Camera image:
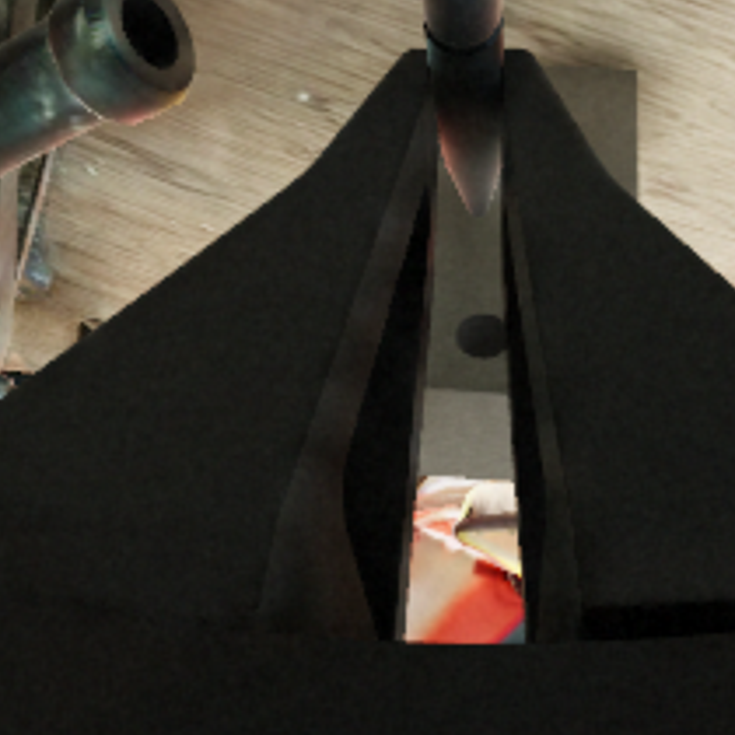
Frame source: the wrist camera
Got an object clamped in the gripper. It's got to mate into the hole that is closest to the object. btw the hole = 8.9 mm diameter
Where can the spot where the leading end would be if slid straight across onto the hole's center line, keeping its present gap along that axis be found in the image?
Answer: (478, 206)
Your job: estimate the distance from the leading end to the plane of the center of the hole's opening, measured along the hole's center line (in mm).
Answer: 33
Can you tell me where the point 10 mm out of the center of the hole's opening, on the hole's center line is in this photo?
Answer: (481, 300)
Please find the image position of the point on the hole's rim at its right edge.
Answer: (511, 334)
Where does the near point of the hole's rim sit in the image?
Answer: (484, 358)
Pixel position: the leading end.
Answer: (478, 206)
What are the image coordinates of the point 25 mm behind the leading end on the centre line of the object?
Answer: (472, 134)
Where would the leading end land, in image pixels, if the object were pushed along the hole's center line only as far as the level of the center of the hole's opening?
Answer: (482, 336)
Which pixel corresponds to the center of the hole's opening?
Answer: (483, 335)
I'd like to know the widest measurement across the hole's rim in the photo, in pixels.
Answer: 56
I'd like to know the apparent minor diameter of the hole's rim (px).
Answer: 45
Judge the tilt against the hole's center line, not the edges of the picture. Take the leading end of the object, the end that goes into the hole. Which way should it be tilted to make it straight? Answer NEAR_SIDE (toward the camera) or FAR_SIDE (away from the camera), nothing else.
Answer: NEAR_SIDE
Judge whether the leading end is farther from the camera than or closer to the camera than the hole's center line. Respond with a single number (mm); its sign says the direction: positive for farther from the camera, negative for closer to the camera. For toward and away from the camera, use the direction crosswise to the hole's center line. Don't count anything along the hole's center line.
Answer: 0
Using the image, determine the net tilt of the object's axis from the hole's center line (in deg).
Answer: 21
